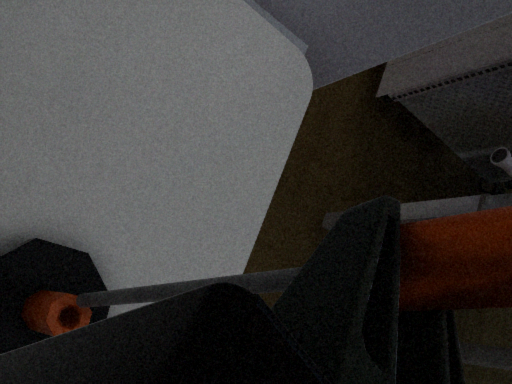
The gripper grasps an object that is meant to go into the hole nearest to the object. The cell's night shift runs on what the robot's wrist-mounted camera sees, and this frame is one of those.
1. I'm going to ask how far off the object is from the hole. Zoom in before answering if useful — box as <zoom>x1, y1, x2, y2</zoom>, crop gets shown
<zoom>20, 230, 120, 330</zoom>
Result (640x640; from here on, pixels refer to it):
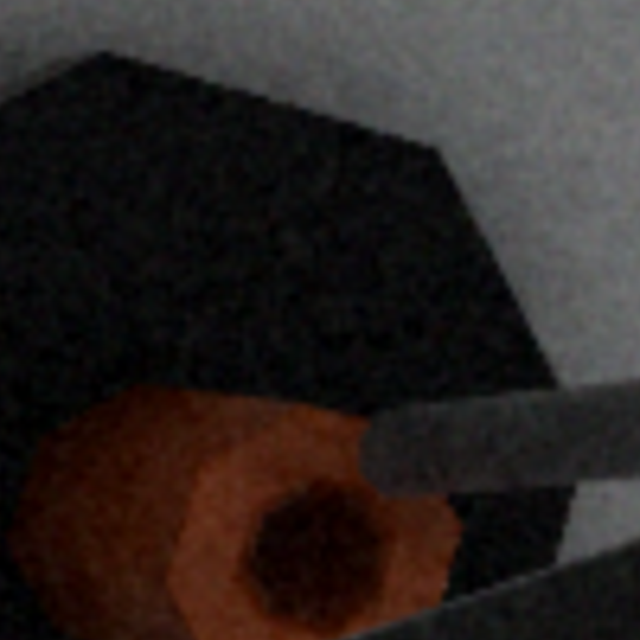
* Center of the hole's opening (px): (316, 554)
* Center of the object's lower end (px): (389, 454)
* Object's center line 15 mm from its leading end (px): (486, 444)
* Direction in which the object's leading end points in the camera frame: [-0.65, 0.18, 0.73]
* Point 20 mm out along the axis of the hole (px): (414, 575)
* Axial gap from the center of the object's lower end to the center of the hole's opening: 11.8 mm
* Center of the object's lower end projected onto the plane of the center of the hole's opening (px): (332, 446)
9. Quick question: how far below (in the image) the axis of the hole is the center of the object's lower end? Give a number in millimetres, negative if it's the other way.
-7.6
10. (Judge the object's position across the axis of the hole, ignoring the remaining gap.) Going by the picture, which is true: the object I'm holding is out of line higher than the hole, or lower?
higher
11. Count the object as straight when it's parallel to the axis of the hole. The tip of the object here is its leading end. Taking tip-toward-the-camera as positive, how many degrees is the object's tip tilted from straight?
4 degrees
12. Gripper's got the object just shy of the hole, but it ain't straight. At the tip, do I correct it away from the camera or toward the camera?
Away
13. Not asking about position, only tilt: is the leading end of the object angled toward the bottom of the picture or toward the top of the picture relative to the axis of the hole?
Down
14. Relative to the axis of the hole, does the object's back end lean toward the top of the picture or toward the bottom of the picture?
Up
